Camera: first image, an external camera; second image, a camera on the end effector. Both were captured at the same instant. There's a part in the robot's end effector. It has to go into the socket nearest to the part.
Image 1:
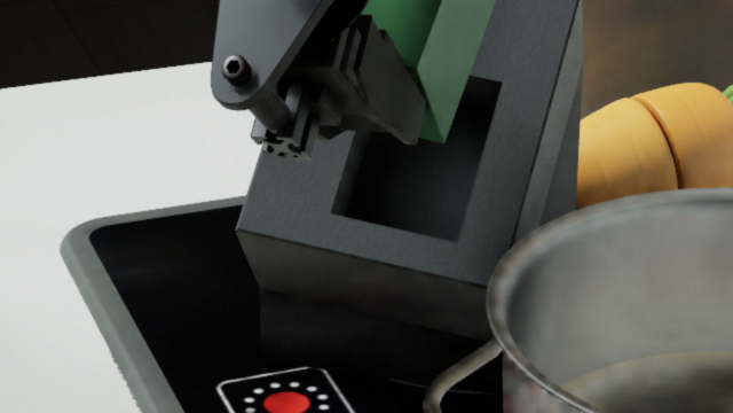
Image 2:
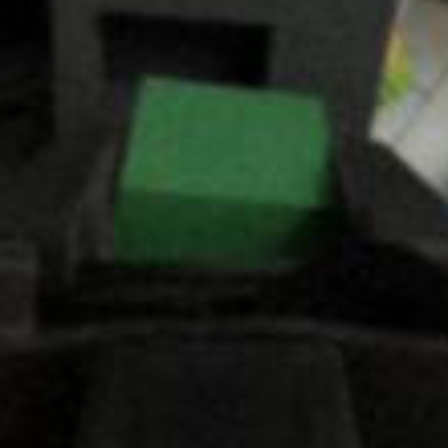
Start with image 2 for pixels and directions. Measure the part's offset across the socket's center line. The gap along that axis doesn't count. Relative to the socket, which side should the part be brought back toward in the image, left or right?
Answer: Left
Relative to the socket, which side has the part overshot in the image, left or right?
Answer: Right
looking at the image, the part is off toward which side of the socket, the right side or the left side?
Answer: the right side
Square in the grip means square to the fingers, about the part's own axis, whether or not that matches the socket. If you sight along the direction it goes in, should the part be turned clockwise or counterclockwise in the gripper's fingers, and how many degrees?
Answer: Counterclockwise, 6.5 degrees
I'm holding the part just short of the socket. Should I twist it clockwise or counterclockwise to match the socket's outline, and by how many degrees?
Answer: Counterclockwise, 3.5 degrees.
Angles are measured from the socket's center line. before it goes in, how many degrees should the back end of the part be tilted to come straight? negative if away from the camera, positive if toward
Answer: -5.5°
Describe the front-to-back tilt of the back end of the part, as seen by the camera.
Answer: Leaning toward the camera
